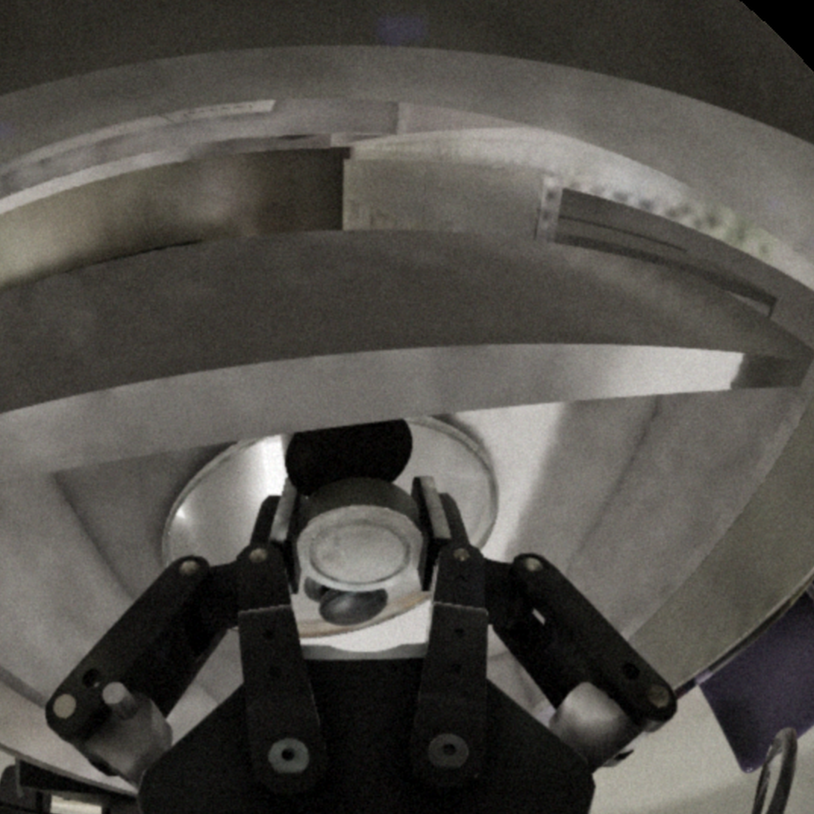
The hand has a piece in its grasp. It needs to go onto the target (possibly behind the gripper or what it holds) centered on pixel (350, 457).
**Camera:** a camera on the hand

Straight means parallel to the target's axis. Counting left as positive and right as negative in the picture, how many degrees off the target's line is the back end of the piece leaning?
12°
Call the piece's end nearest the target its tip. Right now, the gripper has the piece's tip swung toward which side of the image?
Right
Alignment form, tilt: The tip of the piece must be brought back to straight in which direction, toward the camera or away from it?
The tip must be brought back 6° toward the camera.
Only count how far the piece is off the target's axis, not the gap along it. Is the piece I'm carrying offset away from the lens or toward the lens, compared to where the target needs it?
It's offset away from the lens.
